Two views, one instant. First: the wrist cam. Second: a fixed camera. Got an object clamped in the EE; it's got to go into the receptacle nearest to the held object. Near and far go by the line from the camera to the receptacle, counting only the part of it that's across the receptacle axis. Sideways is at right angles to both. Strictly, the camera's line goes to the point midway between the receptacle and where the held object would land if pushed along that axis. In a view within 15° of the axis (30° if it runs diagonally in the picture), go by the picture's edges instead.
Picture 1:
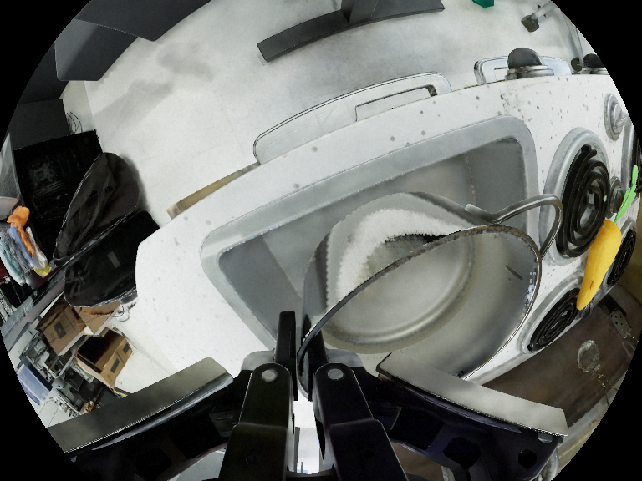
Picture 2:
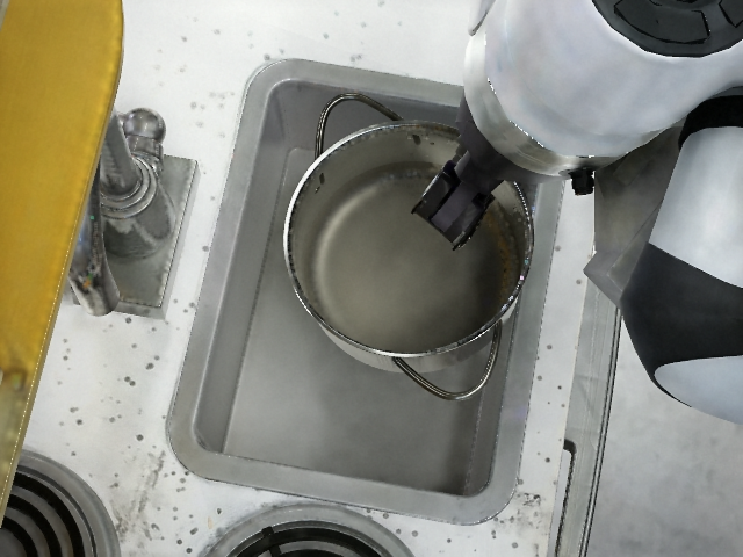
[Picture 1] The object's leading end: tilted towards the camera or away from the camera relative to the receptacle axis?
Towards
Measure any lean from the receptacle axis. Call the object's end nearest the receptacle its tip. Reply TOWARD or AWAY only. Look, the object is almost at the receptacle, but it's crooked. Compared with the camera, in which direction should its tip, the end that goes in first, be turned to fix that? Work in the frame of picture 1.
AWAY
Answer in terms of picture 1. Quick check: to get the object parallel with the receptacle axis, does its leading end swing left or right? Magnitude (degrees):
Right, 5 deg
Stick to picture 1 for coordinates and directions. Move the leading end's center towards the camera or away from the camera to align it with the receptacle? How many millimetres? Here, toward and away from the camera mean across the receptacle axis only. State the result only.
Away, 20 mm
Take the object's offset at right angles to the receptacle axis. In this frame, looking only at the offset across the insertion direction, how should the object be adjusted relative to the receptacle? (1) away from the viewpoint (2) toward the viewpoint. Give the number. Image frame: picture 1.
1
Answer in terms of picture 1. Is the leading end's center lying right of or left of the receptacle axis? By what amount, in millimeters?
Left, 3 mm
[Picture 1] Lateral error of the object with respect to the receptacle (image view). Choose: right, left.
Left
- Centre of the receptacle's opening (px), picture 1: (405, 291)
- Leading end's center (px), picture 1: (395, 278)
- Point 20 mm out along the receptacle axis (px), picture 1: (413, 310)
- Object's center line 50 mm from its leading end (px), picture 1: (428, 338)
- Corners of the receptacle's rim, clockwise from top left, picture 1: (209, 257), (519, 133), (519, 301), (311, 378)
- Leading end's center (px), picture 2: (413, 271)
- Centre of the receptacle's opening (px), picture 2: (375, 278)
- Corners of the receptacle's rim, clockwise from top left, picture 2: (274, 75), (548, 121), (486, 501), (189, 447)
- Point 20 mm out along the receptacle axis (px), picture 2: (376, 264)
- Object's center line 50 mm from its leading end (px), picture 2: (408, 243)
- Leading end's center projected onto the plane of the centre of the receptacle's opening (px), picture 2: (412, 276)
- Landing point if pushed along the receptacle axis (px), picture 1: (392, 273)
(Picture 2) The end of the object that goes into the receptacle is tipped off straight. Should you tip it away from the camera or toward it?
toward
